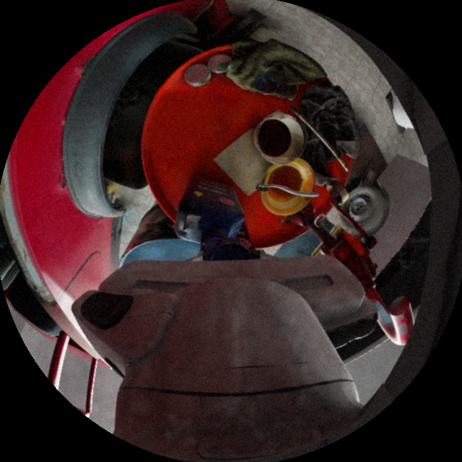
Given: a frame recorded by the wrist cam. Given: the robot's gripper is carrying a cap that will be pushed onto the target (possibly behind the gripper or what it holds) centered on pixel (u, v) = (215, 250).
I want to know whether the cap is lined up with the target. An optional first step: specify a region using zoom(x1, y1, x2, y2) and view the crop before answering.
zoom(160, 200, 260, 300)
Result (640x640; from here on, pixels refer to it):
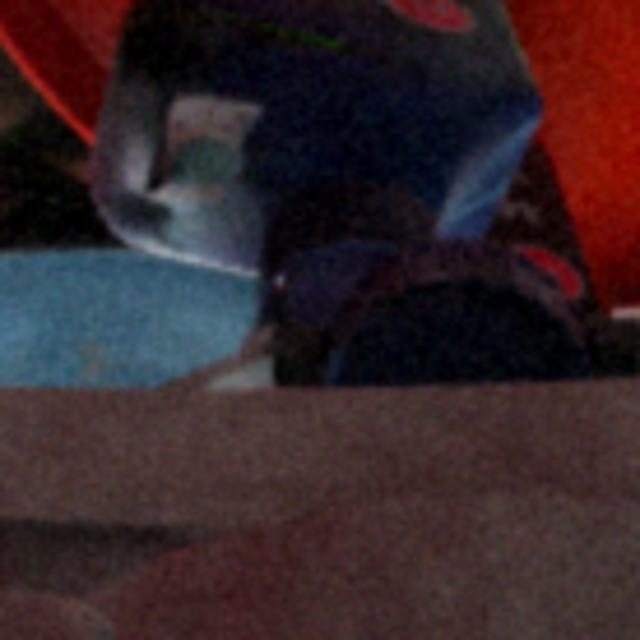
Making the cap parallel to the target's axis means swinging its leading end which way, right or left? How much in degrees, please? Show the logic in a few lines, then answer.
Leading end at [458, 361]
10 mm back along its center line: [458, 378]
If it were straight, that would be at [464, 398]
The difference has a component of 4.2 px left
At about 5.52 px/mm, that's 4.2 / 5.52 = 0.8 mm
Its tail end leans asin(0.8 / 10) = 5° that way, so its leading end points right
Final answer: Left, 5 deg
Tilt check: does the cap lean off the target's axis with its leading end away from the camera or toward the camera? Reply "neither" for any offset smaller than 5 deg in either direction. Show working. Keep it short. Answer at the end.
If it were straight, the cap would be seen about 44° from end-on
It's seen about 18° from end-on
Its tail end leans 44 - 18 = 26° toward the camera, so its leading end points away from the camera
Final answer: Away
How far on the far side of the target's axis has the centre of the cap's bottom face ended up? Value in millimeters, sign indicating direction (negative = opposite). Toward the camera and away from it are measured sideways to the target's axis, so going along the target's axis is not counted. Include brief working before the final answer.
Leading end at [458, 361], target at [356, 321]
Gap along the axis ≈ 21.8 mm
Pushed straight on, it lands at [445, 289]
Its miss has a component of 21.2 px toward the camera
Scale that way ≈ 3.67 px/mm
Offset = 21.2 / 3.67 = 5.8 mm
Final answer: -5.8
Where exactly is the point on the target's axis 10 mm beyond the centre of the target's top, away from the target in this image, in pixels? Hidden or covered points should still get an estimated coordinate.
[358, 353]
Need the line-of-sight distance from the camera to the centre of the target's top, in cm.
21.8 cm
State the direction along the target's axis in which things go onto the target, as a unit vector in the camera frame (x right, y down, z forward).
[-0.12, -0.56, 0.82]
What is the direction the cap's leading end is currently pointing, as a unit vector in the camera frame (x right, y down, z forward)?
[-0.01, -0.16, 0.99]
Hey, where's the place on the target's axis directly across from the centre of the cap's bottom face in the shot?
[361, 394]
